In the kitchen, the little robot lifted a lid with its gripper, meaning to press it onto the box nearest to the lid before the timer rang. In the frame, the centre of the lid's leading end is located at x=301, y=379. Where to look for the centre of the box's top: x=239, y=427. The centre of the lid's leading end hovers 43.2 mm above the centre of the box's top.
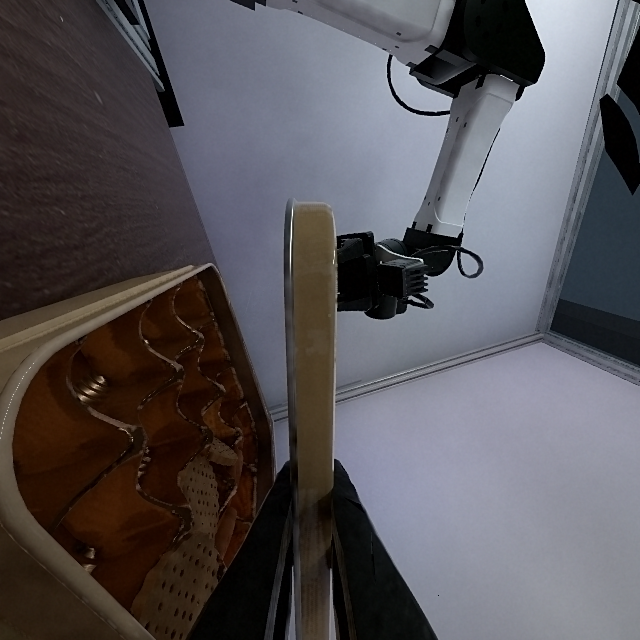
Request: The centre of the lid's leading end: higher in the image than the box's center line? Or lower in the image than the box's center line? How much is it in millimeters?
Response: 17.1 mm higher
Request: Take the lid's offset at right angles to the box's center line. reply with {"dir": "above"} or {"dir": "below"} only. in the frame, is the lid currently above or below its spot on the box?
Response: {"dir": "above"}
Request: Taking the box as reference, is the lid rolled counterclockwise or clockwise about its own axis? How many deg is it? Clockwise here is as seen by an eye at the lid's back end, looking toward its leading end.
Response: 7° clockwise
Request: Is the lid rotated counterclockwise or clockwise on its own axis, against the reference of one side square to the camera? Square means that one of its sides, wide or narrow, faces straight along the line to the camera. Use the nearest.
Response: Counterclockwise
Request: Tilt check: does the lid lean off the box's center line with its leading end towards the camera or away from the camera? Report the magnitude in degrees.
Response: 1° away
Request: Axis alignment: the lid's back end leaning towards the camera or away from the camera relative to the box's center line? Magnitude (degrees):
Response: 1° towards
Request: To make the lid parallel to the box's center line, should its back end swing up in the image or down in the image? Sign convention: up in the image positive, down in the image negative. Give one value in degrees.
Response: 15
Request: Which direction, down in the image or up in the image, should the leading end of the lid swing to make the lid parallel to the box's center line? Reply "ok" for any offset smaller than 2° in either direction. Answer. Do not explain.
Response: Down
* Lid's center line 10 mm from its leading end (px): x=316, y=379
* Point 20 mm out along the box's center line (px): x=272, y=417
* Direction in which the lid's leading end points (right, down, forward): [-1.00, 0.01, -0.04]
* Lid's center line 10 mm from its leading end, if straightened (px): x=316, y=375
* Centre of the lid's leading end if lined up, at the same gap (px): x=308, y=406
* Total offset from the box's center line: 18.1 mm
